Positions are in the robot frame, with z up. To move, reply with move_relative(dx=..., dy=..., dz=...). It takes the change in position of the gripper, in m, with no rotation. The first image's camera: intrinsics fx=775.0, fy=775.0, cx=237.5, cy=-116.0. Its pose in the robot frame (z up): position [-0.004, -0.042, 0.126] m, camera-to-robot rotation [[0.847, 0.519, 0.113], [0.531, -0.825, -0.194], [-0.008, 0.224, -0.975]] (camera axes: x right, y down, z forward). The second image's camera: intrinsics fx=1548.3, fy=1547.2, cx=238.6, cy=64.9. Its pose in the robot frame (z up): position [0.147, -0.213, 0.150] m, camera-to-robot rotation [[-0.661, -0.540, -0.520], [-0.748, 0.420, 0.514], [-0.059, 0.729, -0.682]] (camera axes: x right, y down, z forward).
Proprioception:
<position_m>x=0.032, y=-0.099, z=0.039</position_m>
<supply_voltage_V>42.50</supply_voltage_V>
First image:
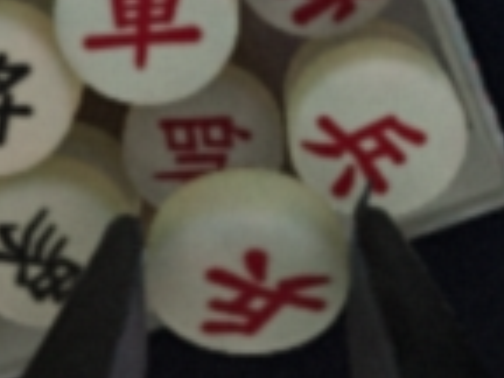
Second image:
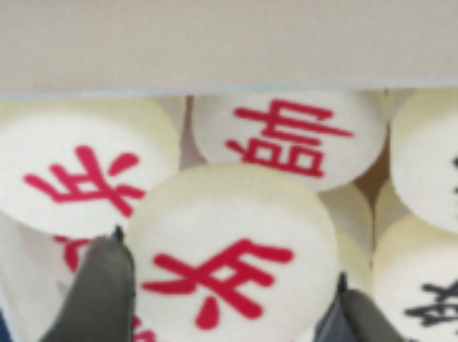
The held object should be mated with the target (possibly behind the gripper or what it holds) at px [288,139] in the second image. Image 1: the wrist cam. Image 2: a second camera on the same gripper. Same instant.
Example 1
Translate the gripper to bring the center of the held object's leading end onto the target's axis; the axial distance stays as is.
move_relative(dx=-0.006, dy=-0.003, dz=0.000)
